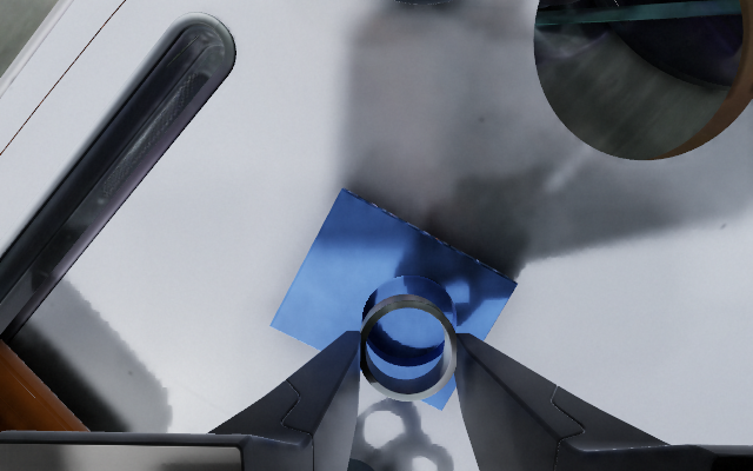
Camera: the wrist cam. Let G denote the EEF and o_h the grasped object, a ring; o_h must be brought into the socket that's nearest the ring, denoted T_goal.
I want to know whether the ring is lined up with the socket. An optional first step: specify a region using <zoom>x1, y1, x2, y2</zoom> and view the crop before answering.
<zoom>290, 200, 500, 410</zoom>
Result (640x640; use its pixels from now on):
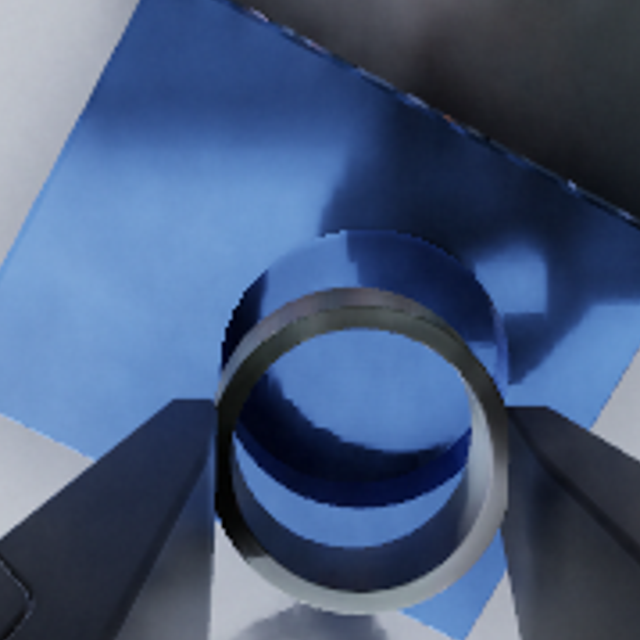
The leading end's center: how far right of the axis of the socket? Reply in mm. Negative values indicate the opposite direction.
-3
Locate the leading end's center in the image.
(352, 427)
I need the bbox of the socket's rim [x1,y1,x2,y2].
[219, 228, 508, 509]
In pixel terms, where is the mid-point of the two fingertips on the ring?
(335, 458)
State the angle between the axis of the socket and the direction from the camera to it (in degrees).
22
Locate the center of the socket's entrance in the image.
(364, 371)
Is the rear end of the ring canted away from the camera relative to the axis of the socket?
No
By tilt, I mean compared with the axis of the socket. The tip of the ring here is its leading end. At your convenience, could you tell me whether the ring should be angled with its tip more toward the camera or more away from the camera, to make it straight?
Toward
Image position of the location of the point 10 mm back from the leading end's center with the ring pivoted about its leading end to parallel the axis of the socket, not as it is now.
(364, 474)
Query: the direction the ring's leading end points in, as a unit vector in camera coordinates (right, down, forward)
[0.00, -0.01, 1.00]
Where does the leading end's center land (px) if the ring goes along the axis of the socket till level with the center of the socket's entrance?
(339, 376)
